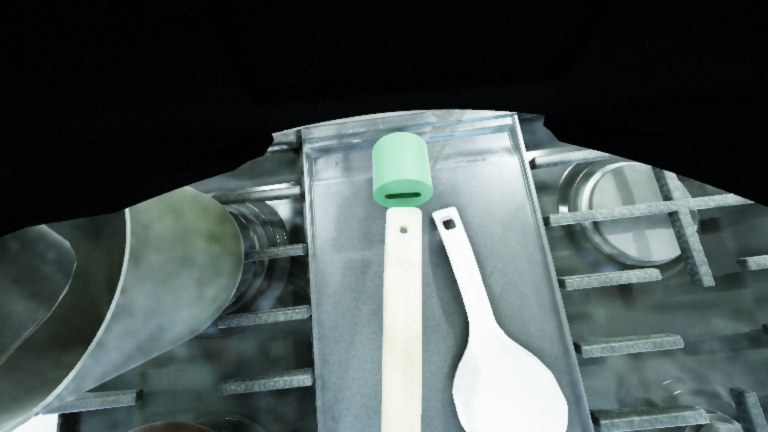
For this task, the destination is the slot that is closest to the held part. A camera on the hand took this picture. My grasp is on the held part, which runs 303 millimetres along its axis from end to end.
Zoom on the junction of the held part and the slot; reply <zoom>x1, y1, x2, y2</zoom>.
<zoom>320, 170, 500, 350</zoom>
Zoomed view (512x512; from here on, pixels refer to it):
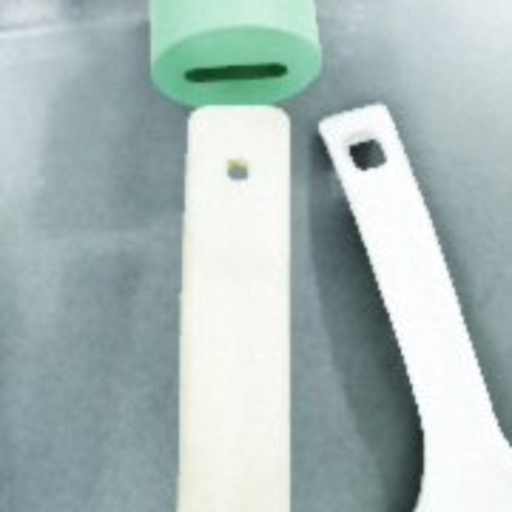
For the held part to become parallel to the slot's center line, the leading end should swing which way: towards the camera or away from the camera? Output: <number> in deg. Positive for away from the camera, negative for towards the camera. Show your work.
If it were straight, the held part would be seen about 64° from end-on
It's seen about 64° from end-on
Its tail end leans 64 - 64 = 0°
So: 0
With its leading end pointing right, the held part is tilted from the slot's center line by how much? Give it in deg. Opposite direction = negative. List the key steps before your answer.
Leading end at (238, 110)
50 mm back along its center line: (238, 301)
If it were straight, that would be at (253, 301)
The difference has a component of 15.6 px left
At about 4.27 px/mm, that's 15.6 / 4.27 = 3.7 mm
Its tail end leans asin(3.7 / 50) = 4° that way, so its leading end points right
So: +4
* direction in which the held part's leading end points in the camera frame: [0.04, -0.92, 0.40]
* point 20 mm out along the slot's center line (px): (241, 139)
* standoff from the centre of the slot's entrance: 11.4 mm
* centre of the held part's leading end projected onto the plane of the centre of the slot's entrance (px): (235, 72)
